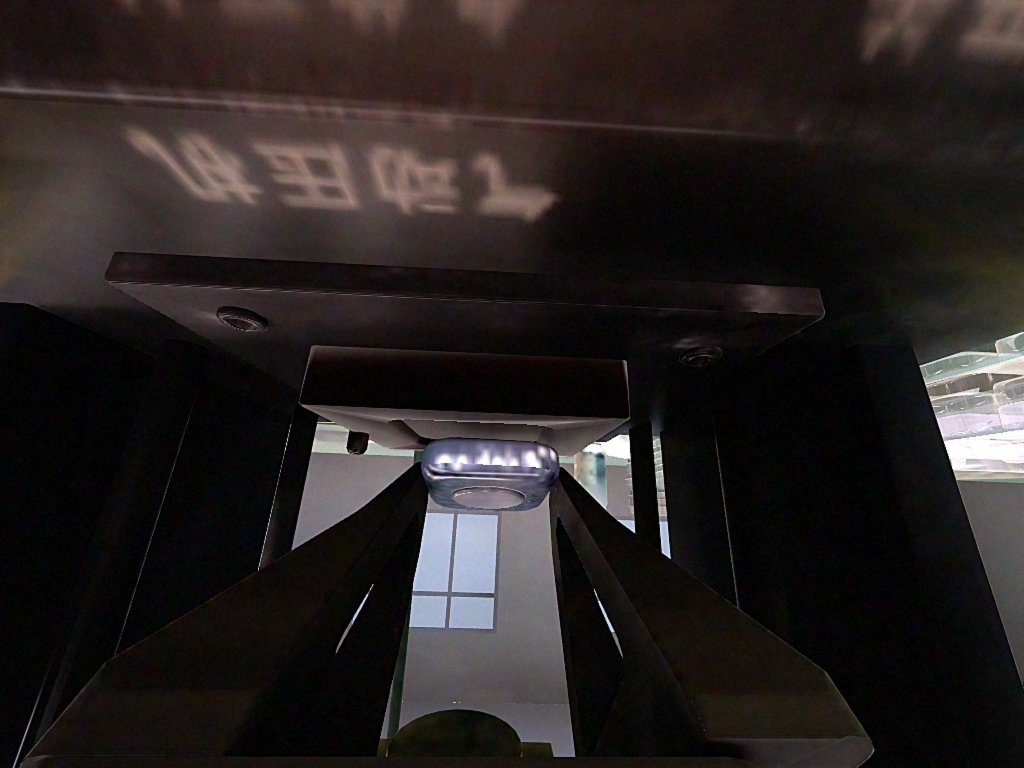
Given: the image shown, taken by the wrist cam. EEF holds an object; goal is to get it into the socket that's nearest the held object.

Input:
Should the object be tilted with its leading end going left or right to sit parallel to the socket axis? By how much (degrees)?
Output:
0°
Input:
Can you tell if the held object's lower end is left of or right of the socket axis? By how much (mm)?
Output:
5.4 mm right
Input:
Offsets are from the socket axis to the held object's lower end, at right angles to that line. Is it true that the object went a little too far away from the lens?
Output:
No
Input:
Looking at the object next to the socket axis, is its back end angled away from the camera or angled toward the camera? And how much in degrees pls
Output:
14° toward
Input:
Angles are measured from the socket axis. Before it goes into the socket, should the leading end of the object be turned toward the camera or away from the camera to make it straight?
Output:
toward
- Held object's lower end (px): (489, 464)
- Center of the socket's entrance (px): (475, 438)
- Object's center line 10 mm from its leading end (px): (488, 496)
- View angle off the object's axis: 71°
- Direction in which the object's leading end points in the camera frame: [0.02, -0.85, 0.52]
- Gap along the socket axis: 8.6 mm
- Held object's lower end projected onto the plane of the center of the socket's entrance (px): (491, 437)
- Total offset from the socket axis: 6.2 mm
